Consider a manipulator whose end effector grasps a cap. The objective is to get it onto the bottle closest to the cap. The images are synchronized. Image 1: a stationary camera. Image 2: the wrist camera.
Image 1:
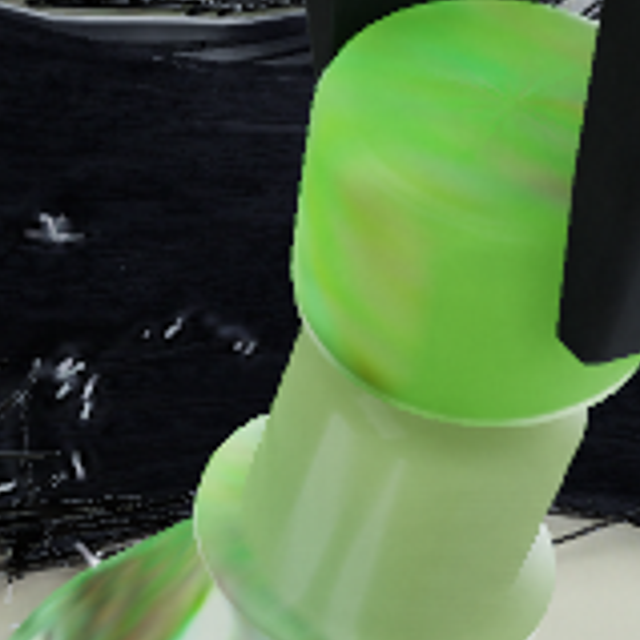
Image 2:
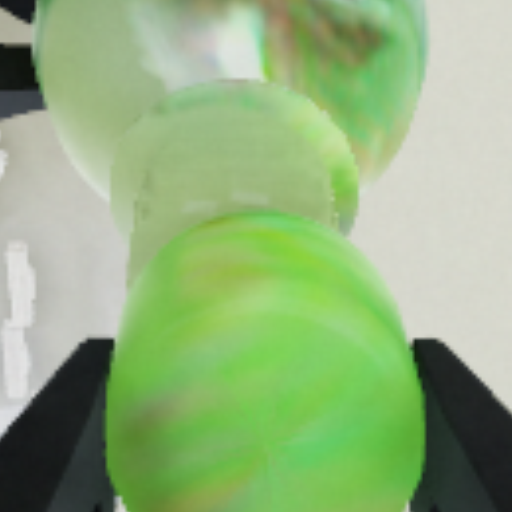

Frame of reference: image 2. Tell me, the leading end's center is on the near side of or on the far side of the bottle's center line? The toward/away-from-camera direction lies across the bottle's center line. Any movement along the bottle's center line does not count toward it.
far side

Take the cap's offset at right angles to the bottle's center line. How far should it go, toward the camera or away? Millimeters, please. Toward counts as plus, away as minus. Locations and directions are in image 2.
+2.9 mm

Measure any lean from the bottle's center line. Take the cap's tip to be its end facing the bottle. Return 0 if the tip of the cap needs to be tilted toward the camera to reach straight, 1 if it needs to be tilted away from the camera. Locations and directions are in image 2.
0

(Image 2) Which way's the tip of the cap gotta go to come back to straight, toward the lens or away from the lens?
Toward

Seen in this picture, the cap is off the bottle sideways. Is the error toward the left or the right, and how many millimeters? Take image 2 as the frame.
Toward the right, 2.4 mm

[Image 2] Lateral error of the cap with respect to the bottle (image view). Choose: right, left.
Right
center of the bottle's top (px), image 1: (446, 373)
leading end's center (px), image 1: (479, 286)
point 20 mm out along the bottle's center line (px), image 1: (529, 170)
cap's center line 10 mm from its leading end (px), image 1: (494, 194)
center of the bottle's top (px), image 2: (236, 283)
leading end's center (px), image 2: (260, 344)
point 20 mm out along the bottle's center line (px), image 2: (236, 420)
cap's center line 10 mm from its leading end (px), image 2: (262, 390)
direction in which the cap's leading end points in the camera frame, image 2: [0.02, -0.12, 0.99]
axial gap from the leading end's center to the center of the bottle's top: 6.3 mm
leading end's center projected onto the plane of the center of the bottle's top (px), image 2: (258, 304)
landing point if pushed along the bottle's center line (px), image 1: (454, 347)
